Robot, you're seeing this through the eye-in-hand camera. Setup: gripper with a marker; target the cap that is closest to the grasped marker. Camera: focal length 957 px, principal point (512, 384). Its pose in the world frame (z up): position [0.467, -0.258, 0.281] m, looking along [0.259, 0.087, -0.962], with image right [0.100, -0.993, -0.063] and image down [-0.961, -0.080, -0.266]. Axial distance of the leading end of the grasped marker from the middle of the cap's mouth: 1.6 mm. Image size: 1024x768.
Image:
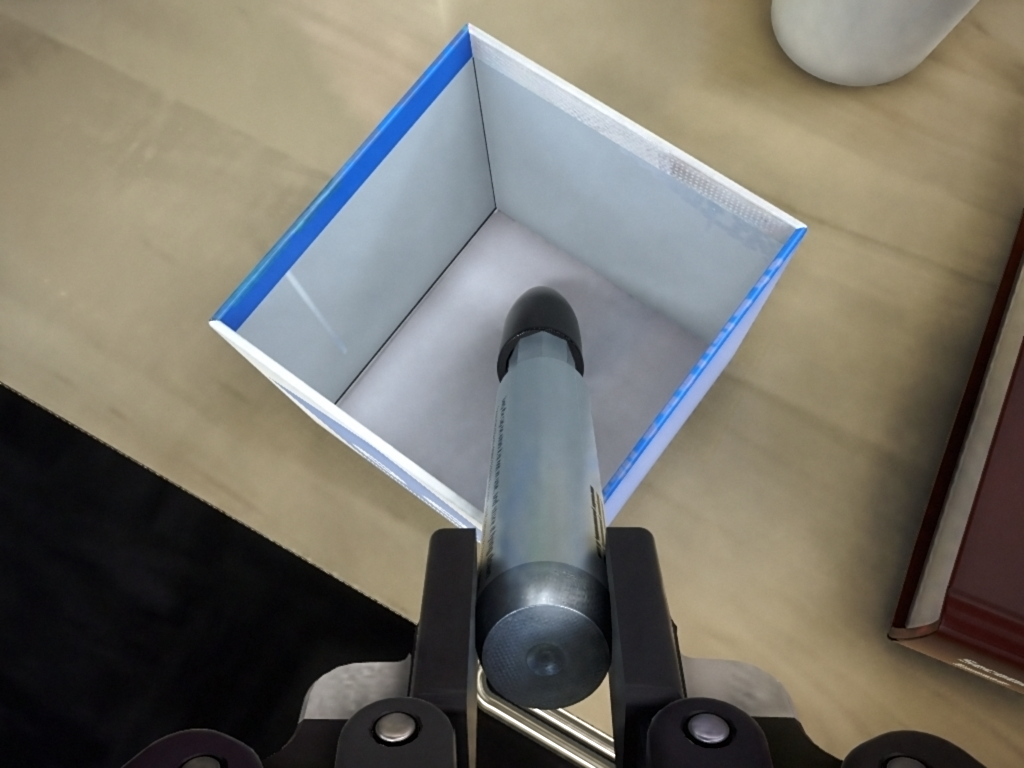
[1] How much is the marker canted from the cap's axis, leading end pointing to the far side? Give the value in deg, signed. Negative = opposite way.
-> 1

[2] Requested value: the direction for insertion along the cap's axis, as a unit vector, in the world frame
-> [0.61, 0.07, -0.79]

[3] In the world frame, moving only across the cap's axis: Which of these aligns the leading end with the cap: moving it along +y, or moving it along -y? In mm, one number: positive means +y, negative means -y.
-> 0

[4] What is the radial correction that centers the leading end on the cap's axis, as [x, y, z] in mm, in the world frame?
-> [-2.2, 0.3, -1.7]

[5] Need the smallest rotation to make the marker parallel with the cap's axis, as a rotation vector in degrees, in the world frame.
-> [0, -1, 0]

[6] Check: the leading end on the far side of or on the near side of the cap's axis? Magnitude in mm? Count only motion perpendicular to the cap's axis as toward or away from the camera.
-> Near side, 3 mm

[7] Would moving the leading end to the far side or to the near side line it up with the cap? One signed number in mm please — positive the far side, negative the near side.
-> 3

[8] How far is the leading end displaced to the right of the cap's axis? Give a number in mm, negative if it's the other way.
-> 0
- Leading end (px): (542, 361)
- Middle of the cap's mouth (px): (540, 369)
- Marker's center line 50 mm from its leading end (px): (541, 447)
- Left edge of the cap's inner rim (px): (505, 368)
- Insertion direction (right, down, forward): [0.04, -0.38, 0.92]
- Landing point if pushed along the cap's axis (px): (542, 359)
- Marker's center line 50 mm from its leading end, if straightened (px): (539, 451)
